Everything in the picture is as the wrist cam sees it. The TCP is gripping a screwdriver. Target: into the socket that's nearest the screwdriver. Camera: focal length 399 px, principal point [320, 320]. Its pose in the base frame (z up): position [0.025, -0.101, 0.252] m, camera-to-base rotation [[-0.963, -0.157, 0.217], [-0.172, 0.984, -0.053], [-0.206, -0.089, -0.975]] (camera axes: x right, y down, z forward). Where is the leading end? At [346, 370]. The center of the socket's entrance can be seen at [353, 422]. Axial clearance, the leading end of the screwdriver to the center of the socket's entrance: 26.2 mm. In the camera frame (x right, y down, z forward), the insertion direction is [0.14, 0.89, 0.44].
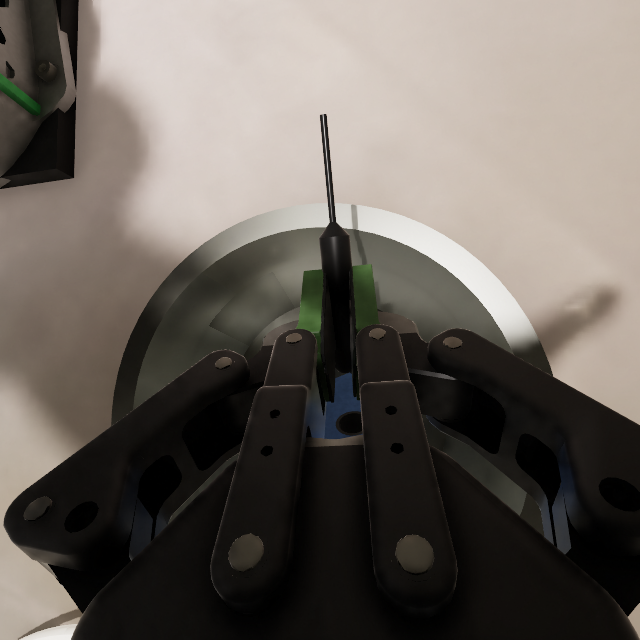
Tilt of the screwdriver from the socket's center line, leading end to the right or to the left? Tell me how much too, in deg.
2 deg left
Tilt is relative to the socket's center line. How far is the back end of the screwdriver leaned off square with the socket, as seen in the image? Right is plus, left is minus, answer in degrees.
2°
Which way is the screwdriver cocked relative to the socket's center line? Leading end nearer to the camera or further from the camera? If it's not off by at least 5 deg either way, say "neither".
Nearer
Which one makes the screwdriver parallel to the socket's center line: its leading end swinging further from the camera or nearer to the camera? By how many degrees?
15 deg further
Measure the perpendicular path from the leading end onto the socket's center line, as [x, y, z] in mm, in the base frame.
[0.0, -0.3, -0.4]
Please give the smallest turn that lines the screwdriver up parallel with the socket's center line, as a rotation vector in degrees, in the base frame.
[-14, -3, 0]
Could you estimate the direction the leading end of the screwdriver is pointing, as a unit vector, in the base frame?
[-0.21, 0.93, -0.30]
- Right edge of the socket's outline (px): [368, 421]
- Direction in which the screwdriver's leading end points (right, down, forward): [0.10, 0.97, 0.20]
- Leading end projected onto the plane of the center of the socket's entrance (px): [353, 423]
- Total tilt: 15 deg
